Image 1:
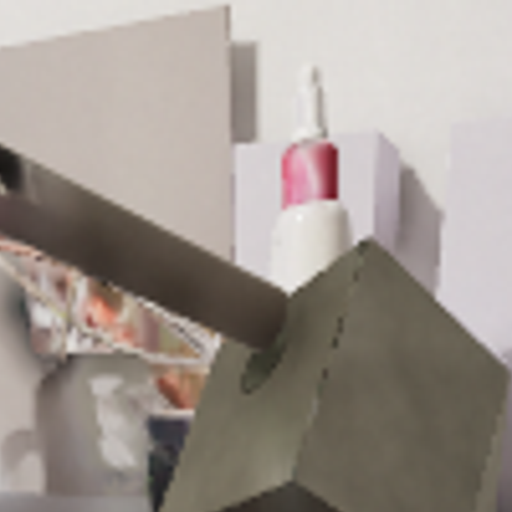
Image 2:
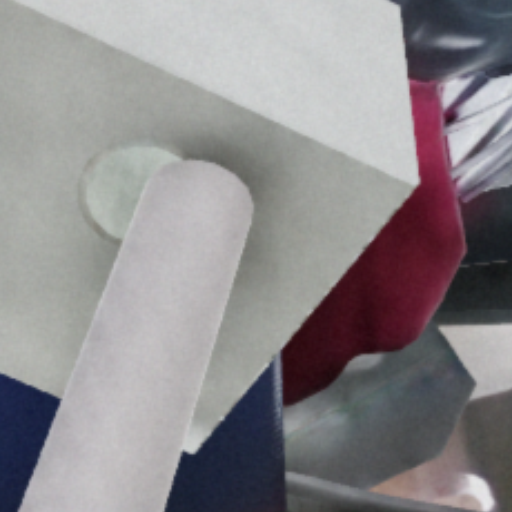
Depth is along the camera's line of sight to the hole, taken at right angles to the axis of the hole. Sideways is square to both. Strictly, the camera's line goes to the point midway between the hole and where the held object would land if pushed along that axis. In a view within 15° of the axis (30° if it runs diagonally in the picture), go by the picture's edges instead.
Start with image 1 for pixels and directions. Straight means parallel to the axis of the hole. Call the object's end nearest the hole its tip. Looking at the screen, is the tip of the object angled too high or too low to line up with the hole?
Too high

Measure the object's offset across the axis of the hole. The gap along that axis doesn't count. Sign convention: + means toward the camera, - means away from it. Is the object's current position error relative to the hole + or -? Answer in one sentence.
The error is +.

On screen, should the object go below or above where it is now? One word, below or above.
below
